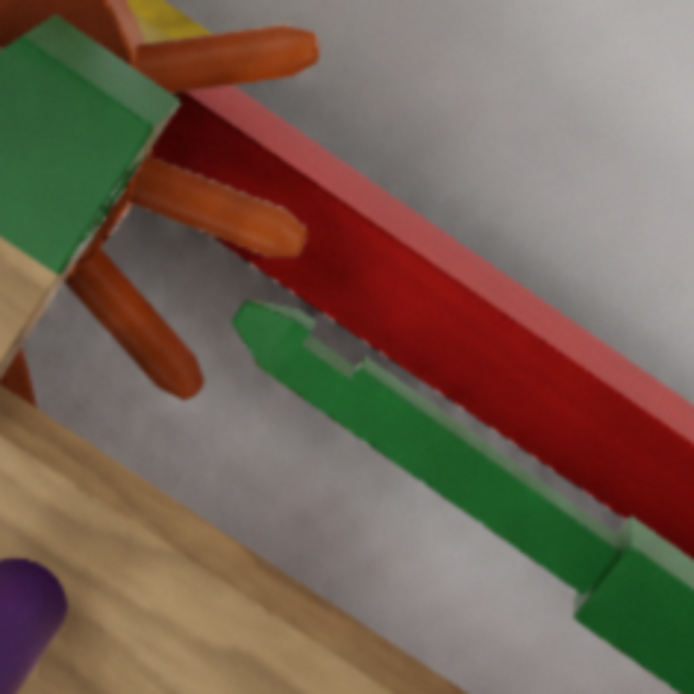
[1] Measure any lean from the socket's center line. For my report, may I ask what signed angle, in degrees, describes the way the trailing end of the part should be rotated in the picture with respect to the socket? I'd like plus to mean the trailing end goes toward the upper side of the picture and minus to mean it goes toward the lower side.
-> +2°
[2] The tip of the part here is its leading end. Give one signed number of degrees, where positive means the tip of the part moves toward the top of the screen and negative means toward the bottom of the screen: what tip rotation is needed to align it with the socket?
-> -2
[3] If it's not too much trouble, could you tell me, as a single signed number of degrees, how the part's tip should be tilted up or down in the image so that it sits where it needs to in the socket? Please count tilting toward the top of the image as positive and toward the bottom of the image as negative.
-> -2°
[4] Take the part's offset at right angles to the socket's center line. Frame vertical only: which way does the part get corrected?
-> Toward the top
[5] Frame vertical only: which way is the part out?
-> Toward the bottom
